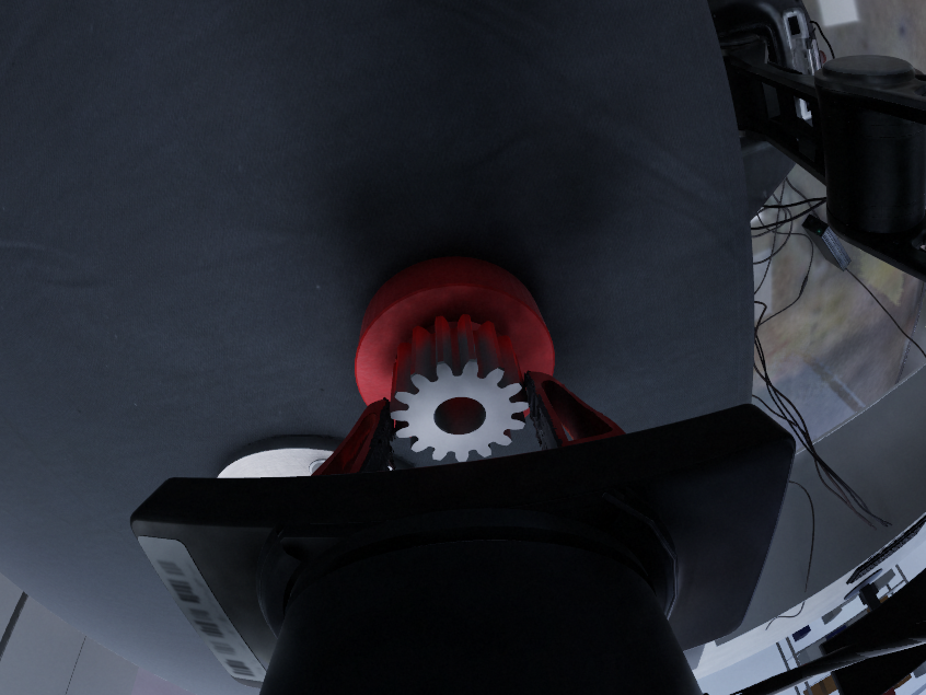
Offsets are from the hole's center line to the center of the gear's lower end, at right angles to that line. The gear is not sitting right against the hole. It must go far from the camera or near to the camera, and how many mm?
Far from the camera, by 6 mm.
